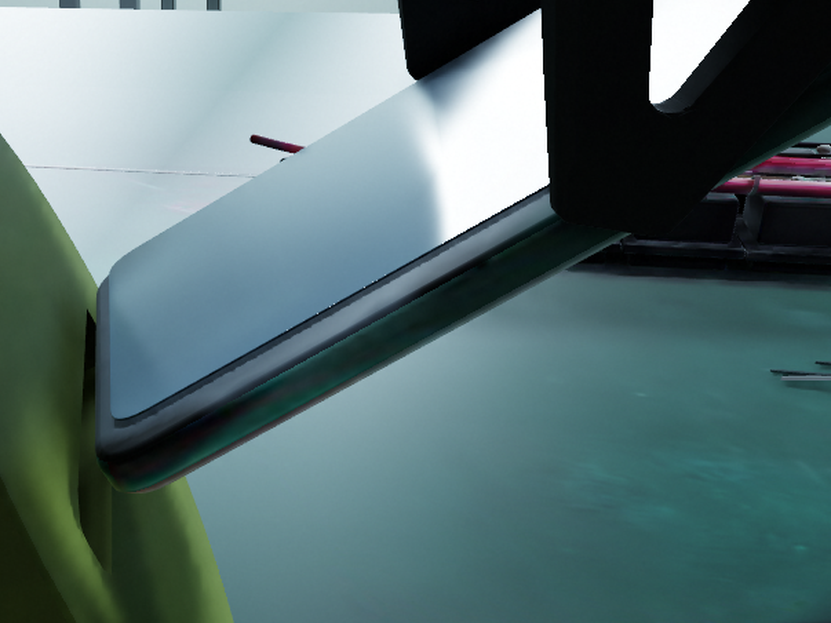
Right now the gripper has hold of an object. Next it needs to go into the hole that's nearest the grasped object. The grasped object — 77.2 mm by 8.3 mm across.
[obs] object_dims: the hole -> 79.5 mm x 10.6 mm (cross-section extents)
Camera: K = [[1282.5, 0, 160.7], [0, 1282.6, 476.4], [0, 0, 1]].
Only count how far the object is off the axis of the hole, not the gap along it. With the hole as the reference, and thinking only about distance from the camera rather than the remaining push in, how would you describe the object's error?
Closer to the camera than the target
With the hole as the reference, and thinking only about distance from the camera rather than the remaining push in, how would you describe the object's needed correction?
Further from the camera
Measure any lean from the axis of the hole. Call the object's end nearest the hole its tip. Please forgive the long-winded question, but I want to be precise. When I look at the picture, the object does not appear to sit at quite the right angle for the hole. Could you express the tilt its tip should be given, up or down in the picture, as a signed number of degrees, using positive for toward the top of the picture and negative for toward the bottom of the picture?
+5.1°
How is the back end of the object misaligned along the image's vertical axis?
Tilted up
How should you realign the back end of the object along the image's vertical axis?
Tilt it down
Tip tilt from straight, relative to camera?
1.7° away from the camera.
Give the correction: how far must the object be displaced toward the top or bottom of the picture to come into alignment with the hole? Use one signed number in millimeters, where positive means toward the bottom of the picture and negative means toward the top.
+6.2 mm
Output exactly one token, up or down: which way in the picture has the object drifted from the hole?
up
